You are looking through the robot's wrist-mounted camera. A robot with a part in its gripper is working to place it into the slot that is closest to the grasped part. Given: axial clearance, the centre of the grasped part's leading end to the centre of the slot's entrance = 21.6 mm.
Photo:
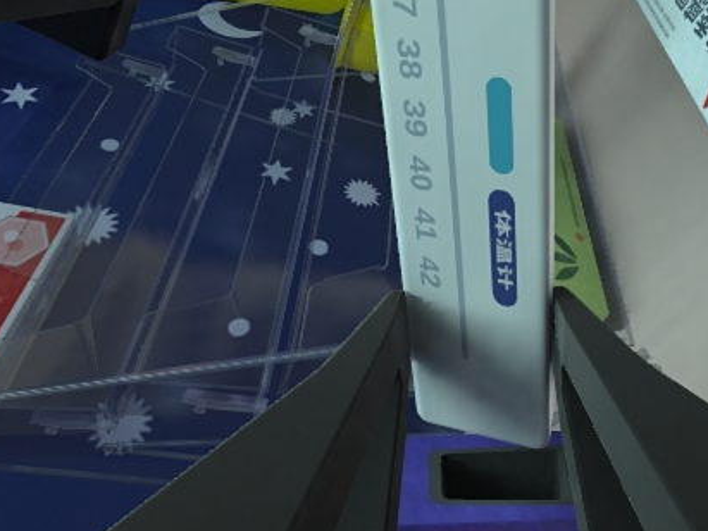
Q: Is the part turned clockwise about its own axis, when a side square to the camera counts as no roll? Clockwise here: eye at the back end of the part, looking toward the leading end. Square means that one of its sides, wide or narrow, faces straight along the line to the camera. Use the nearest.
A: yes
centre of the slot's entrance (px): (503, 475)
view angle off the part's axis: 42°
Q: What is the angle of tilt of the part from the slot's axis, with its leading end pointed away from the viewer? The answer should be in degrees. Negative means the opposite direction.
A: -10
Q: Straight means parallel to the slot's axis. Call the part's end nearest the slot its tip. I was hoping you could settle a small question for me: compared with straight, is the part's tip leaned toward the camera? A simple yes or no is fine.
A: Yes
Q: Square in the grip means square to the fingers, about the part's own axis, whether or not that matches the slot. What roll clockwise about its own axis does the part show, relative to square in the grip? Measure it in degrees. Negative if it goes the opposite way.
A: +14
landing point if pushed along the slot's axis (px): (488, 476)
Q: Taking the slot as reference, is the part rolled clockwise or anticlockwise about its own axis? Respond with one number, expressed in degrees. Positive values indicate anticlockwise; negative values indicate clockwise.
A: -15
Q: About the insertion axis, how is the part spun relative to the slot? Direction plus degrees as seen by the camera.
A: CW 15°
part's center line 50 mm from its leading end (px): (475, 220)
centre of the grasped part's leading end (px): (485, 422)
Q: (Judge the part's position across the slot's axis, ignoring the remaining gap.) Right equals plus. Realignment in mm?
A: 3 mm
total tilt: 10°
